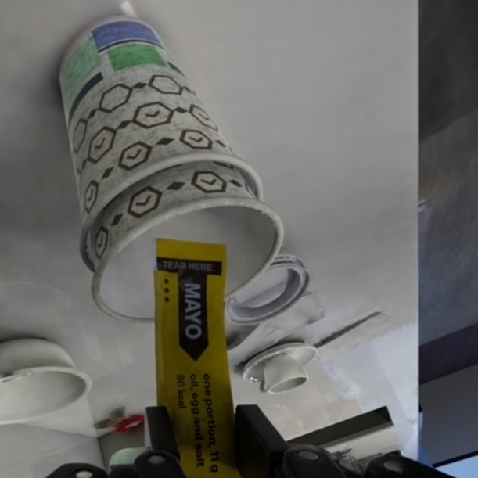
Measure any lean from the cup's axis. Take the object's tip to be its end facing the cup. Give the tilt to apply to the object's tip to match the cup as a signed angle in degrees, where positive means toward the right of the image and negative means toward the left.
-15°
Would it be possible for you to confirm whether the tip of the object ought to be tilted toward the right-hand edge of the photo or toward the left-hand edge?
It ought to be tilted toward the left-hand edge.
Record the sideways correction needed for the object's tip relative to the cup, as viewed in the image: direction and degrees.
Left, 15°
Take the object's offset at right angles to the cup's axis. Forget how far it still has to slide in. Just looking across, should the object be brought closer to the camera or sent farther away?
farther away
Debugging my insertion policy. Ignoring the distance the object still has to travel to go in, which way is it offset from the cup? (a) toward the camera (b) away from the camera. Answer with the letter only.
a
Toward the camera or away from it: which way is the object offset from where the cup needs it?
Toward
